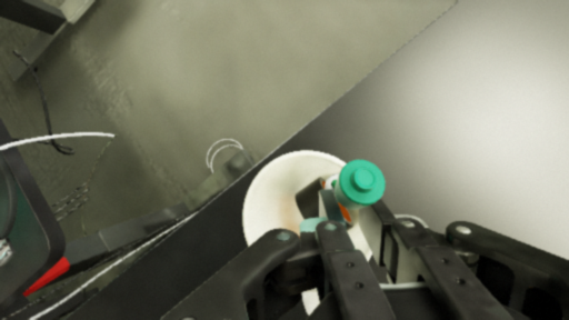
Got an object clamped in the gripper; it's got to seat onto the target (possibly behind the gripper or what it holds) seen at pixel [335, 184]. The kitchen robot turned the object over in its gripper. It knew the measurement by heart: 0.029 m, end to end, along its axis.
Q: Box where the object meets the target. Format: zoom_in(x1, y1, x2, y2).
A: zoom_in(290, 130, 410, 250)
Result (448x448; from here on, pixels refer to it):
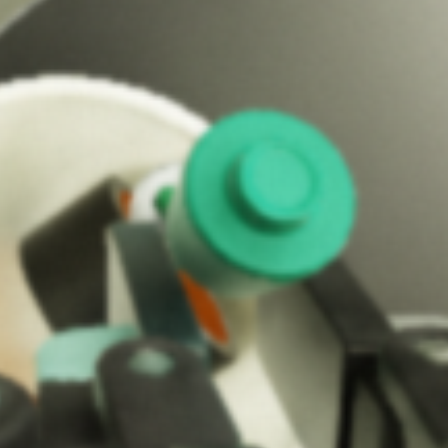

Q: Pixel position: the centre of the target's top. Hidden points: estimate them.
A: [168, 201]

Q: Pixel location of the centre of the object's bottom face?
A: [228, 234]

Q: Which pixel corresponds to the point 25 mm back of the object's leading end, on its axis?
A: [273, 181]

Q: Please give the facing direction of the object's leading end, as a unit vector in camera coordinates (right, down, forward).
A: [0.00, 0.32, 0.95]

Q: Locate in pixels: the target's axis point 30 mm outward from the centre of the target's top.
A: [133, 214]

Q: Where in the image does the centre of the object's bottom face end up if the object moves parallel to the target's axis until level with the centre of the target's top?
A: [241, 223]

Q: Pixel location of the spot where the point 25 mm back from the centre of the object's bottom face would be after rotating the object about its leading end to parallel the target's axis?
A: [206, 252]

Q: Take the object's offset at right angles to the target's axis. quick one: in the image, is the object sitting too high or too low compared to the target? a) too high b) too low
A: b

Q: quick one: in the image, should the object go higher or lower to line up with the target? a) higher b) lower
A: a

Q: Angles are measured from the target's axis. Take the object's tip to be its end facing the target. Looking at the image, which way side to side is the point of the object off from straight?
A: Left

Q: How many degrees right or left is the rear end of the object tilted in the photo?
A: 15.8° right.

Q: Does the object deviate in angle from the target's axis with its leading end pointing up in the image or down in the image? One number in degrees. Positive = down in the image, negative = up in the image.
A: 17.7

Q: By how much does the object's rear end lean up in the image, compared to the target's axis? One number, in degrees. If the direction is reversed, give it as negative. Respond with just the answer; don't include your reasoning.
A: 17.7

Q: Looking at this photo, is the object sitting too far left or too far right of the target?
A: It's sitting too far right.
